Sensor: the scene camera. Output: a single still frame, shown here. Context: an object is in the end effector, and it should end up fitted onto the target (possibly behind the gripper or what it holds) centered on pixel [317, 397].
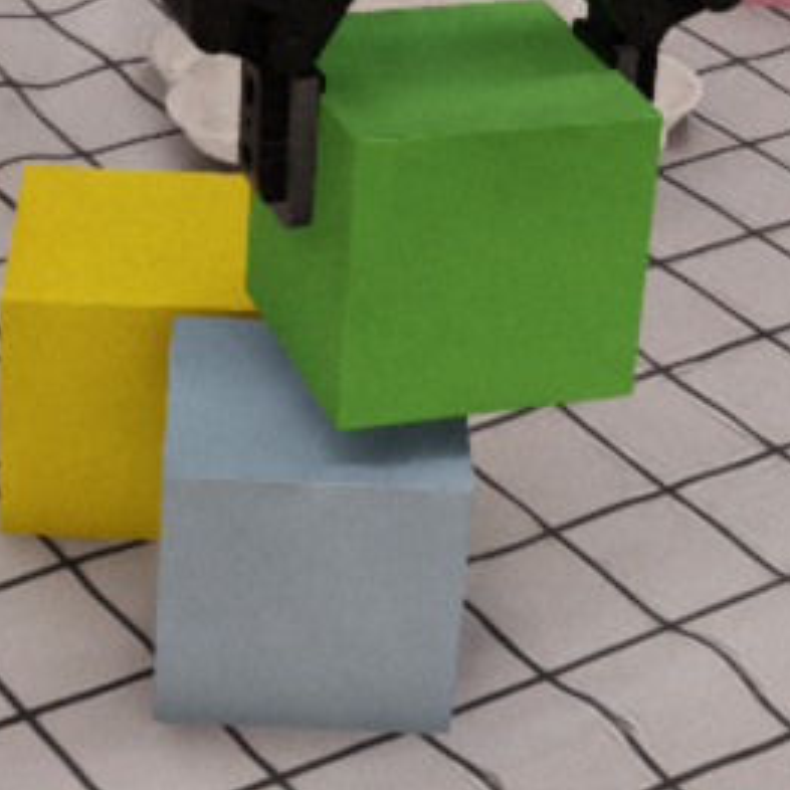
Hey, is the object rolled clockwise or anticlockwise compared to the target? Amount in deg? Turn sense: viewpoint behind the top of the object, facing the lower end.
18 degrees anticlockwise

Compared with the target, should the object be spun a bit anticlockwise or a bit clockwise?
clockwise

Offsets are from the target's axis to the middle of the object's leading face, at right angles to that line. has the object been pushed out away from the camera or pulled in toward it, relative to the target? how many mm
pushed out away from the camera, 13.9 mm

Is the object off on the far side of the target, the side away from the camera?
Yes

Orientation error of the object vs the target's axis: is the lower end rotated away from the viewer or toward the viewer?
toward

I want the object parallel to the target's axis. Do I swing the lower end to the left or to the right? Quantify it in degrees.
0 degrees
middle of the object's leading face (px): x=432, y=343
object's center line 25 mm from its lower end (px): x=440, y=247
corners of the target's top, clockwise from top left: x=171, y=312, x=461, y=326, x=475, y=489, x=159, y=474
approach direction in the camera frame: [-0.05, 0.87, 0.48]
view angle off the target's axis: 58 degrees
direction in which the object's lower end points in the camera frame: [-0.05, 0.90, 0.43]
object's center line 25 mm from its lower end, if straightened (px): x=440, y=250
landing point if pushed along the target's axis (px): x=430, y=374
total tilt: 3 degrees
